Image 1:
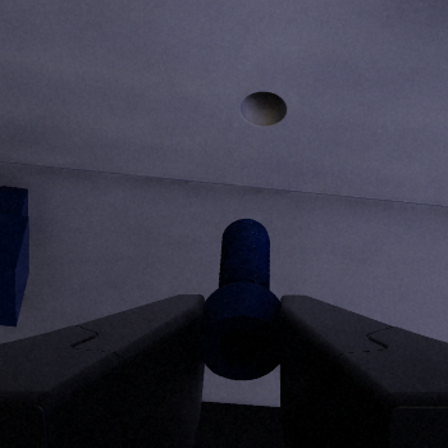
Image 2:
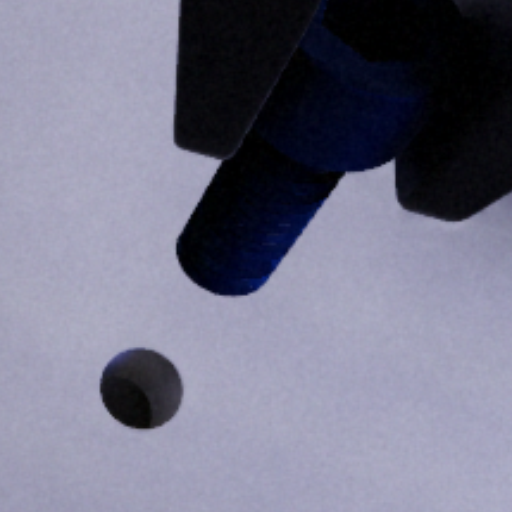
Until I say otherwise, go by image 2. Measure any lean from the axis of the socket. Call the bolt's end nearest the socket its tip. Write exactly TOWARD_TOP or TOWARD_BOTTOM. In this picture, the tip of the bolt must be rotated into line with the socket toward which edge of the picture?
TOWARD_TOP

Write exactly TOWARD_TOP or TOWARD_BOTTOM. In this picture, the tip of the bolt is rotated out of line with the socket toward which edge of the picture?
TOWARD_BOTTOM

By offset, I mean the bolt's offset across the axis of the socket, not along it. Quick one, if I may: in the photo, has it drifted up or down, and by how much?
Up, 3.4 mm

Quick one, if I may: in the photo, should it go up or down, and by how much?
Down, 3.4 mm

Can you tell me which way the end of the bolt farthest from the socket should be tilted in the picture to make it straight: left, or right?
Left

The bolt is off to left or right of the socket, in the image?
Left
